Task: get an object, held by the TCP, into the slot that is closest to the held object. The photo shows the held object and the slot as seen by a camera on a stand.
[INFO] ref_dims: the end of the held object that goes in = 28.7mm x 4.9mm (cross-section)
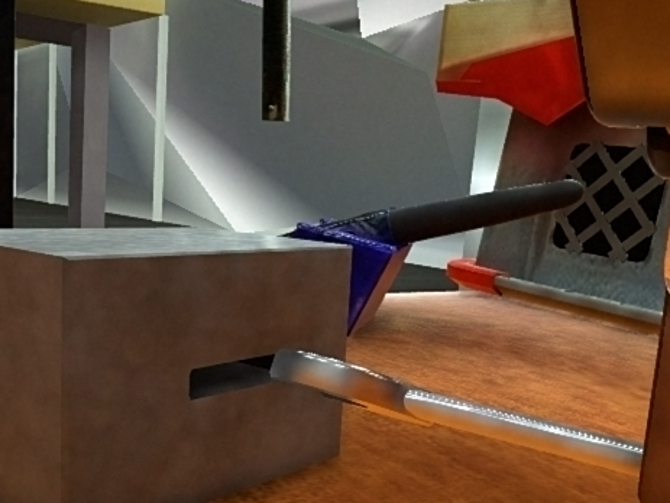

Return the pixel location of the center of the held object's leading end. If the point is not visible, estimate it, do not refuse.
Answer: (296, 372)

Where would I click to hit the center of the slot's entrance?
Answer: (248, 373)

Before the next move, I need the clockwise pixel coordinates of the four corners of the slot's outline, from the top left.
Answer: (189, 369), (300, 349), (298, 376), (188, 401)

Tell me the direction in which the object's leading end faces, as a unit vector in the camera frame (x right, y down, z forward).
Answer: [-0.79, -0.16, 0.59]

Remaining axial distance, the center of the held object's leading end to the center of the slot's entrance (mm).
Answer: 13.9 mm

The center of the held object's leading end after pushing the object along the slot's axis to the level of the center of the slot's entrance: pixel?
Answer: (239, 359)

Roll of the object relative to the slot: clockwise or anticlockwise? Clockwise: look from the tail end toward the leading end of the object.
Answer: clockwise

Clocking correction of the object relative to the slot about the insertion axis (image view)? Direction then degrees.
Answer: CCW 22 deg

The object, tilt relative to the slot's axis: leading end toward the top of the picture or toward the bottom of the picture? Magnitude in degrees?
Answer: 0°

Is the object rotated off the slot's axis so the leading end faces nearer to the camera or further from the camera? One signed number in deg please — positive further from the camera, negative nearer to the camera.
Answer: 1

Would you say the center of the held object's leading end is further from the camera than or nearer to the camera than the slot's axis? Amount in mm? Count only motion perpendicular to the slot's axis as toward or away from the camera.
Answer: nearer, 3.3 mm

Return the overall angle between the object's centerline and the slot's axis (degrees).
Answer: 1°
